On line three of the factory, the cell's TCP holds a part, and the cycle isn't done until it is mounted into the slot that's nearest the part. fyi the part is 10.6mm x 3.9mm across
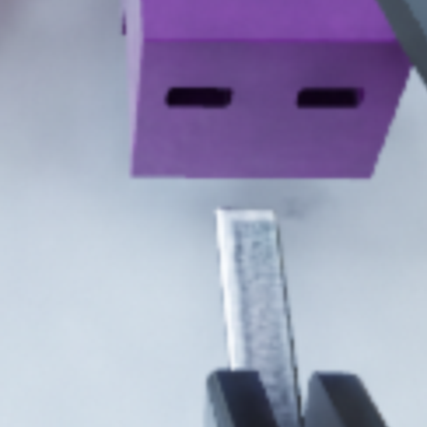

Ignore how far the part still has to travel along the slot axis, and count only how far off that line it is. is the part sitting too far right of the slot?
yes

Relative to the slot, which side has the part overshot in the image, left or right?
Right

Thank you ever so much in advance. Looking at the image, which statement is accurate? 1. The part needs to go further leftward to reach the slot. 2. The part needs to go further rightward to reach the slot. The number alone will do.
1

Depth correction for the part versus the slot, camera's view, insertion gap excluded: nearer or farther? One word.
nearer

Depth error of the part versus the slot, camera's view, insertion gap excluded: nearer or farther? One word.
farther
